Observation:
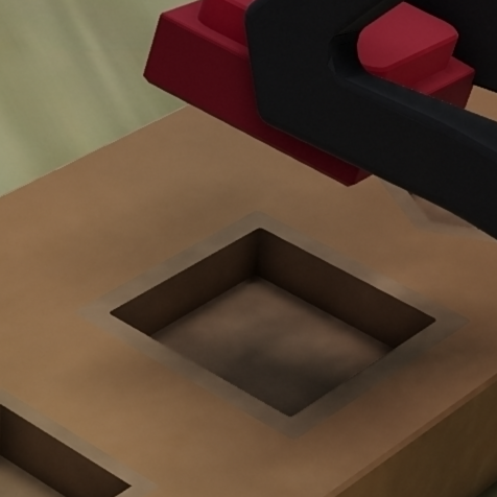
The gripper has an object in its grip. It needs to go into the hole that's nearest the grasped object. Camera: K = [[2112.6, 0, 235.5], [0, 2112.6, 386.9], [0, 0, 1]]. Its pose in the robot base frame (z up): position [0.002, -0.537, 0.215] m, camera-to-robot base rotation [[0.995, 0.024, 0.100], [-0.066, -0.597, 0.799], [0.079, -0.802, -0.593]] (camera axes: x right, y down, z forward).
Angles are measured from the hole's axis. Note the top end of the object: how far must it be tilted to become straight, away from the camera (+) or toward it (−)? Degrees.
-6°

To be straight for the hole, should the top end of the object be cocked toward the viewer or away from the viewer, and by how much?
Toward the viewer, 6°

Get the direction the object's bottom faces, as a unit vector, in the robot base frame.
[-0.20, -0.07, -0.98]

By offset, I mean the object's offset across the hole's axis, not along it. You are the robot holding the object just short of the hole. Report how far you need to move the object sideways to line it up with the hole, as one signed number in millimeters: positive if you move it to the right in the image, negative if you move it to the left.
-0.8 mm

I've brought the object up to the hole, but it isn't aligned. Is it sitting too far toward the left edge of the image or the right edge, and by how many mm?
The right edge, 0.8 mm

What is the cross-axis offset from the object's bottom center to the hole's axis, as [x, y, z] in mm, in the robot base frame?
[-0.4, 3.0, 0.0]

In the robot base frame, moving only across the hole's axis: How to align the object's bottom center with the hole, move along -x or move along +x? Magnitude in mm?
0.4 mm -x

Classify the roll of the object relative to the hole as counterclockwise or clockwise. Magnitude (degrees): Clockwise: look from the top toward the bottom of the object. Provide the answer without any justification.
9° counterclockwise

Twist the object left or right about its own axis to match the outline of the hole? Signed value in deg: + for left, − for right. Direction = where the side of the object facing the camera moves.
9

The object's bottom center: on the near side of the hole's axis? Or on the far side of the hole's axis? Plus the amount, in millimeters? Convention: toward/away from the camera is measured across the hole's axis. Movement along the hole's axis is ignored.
2.9 mm to the near side

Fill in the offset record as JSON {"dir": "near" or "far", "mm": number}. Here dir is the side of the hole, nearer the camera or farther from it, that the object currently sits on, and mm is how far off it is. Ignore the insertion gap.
{"dir": "near", "mm": 2.9}

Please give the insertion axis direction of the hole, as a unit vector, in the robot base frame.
[0.00, 0.00, -1.00]

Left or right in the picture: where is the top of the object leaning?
Right

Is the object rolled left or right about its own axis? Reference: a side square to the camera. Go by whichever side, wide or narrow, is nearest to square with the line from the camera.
left
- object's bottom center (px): (303, 107)
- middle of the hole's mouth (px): (274, 316)
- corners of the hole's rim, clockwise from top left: (107, 312), (260, 227), (437, 319), (290, 417)
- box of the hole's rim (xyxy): [107, 227, 437, 417]
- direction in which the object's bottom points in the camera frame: [-0.28, 0.82, 0.50]
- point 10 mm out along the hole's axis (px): (280, 257)
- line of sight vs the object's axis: 68°
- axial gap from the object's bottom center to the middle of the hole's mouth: 35.3 mm
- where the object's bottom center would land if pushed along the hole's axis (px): (278, 328)
